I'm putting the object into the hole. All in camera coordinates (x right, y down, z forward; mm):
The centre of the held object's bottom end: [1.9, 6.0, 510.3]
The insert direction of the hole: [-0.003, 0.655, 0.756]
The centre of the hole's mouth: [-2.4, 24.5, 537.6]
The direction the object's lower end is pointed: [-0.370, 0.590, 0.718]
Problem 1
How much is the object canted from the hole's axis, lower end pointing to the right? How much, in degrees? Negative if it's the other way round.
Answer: -22
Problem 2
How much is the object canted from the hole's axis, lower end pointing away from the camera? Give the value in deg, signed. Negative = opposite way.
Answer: 1
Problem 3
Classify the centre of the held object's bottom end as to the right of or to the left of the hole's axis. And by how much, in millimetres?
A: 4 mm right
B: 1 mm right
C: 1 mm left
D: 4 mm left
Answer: A
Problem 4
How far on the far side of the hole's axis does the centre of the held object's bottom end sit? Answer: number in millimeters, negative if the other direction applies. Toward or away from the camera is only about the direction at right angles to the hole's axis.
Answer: -4
